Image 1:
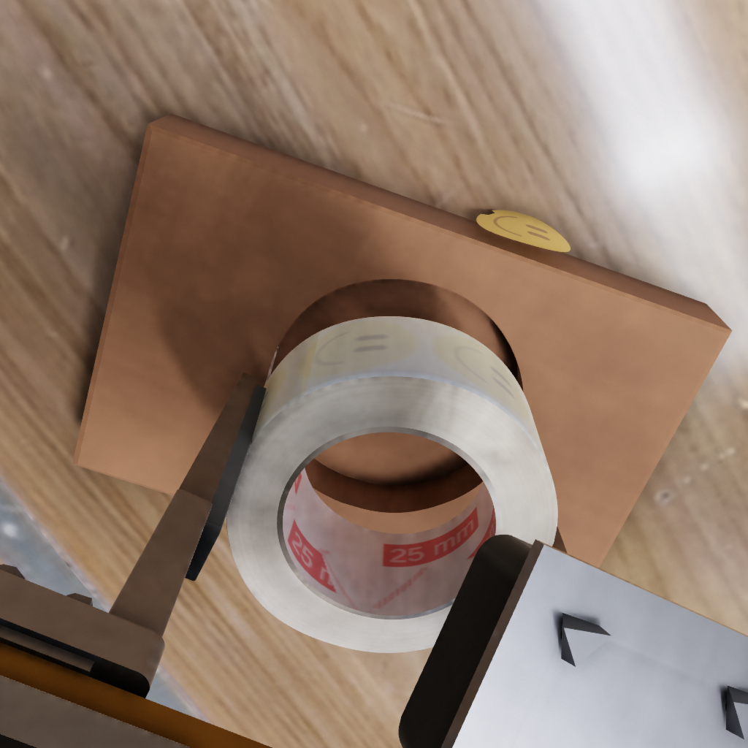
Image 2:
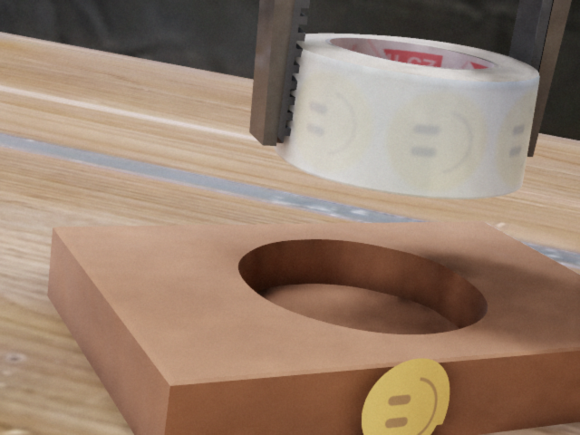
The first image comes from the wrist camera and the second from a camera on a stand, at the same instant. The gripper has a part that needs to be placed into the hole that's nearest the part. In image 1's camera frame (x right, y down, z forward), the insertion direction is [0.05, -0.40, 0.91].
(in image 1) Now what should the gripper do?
Shift the part 5.2 mm to the far side. Then guide it straight in.
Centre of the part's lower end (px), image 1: x=389, y=449
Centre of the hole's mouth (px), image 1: x=391, y=402
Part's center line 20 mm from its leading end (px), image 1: x=387, y=498
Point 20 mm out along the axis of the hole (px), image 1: x=388, y=437
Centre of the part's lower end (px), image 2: x=397, y=165
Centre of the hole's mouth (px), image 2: x=363, y=281
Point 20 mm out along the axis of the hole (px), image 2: x=375, y=214
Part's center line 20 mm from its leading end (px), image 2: x=408, y=91
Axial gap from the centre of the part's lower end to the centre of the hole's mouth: 35.5 mm
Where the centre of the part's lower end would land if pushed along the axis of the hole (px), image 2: x=375, y=288
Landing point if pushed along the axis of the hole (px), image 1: x=393, y=385
